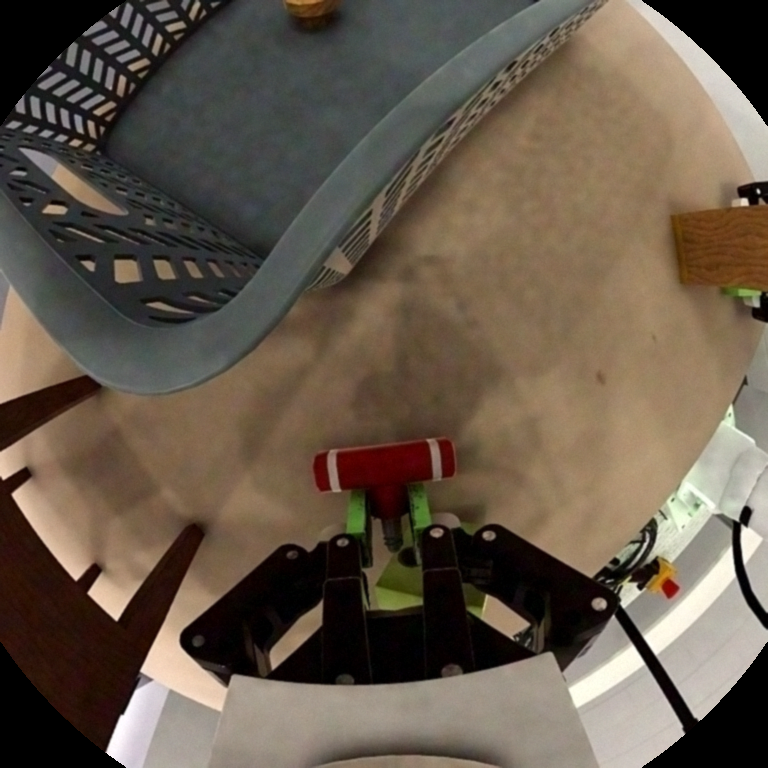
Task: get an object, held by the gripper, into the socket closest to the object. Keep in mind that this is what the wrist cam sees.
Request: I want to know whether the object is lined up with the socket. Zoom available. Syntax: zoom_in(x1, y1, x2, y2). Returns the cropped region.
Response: zoom_in(340, 460, 490, 610)
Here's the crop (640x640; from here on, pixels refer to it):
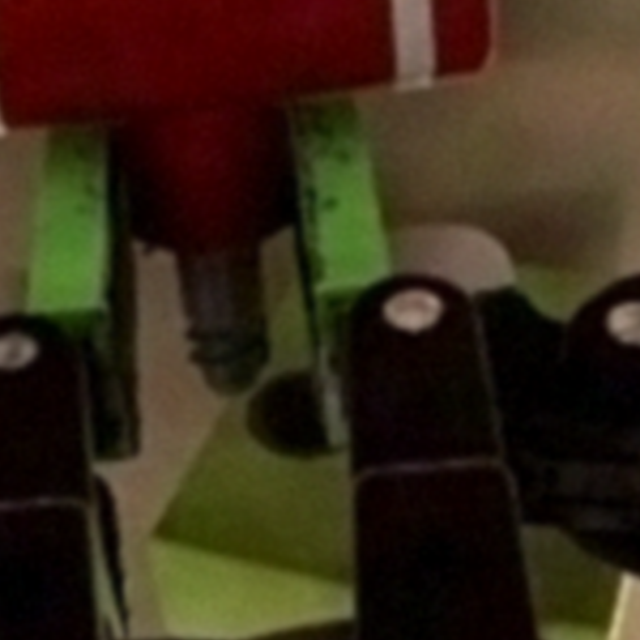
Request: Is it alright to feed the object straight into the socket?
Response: No. Swing the object's back end 13.6° toward the viewer, pivoting on its leading end. Shift the object 9.0 mm to the right and 5.9 mm away from the viewer. Then guide it straight in.
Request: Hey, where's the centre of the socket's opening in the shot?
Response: (310, 412)
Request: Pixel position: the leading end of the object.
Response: (233, 386)
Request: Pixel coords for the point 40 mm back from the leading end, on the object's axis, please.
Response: (197, 83)
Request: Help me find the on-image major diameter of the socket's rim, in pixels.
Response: 105 px
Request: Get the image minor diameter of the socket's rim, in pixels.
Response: 73 px
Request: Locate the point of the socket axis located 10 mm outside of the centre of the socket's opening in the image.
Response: (305, 359)
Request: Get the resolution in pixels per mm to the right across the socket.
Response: 7.8
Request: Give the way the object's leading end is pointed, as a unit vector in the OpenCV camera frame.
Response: [0.11, 0.99, 0.04]
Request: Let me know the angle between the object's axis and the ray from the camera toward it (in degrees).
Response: 58.0°
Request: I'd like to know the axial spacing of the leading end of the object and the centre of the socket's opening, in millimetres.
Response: 12.5 mm
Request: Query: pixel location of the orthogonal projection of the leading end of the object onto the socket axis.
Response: (304, 345)
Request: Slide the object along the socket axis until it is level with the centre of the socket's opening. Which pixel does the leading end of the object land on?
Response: (242, 452)
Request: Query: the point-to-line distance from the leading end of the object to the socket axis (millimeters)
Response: 10.8 mm
